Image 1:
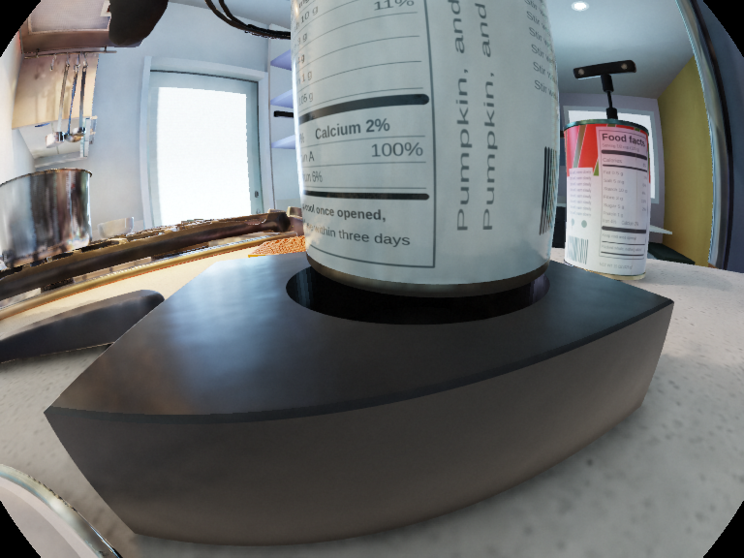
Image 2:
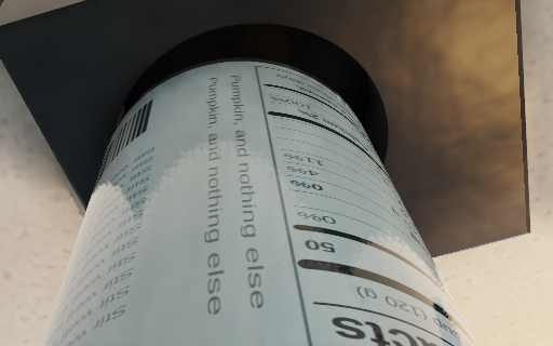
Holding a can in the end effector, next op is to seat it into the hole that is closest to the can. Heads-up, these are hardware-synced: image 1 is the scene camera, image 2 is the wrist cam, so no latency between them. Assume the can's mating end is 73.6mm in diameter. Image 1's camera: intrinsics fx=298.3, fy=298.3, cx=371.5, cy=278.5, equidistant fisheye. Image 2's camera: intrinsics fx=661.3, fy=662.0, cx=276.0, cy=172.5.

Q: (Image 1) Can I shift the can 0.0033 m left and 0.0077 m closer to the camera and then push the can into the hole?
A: Not yet. Tilt the can's tail end 8° farther from the camera, pivoting on its leading end. Then make that move, and slide it straight in.
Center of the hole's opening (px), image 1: [417, 271]
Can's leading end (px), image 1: [428, 243]
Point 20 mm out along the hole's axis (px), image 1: [415, 201]
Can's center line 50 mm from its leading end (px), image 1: [425, 78]
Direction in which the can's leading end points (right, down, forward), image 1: [0.05, 0.92, 0.40]
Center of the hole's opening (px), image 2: [254, 152]
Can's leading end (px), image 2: [240, 189]
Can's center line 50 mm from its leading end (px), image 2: [250, 305]
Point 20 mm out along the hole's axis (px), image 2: [260, 196]
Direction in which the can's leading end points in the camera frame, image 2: [-0.09, -0.45, 0.89]
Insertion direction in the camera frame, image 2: [-0.10, -0.57, 0.82]
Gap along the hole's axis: 0.0067 m
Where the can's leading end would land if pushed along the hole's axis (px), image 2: [239, 175]
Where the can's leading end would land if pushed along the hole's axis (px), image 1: [428, 265]
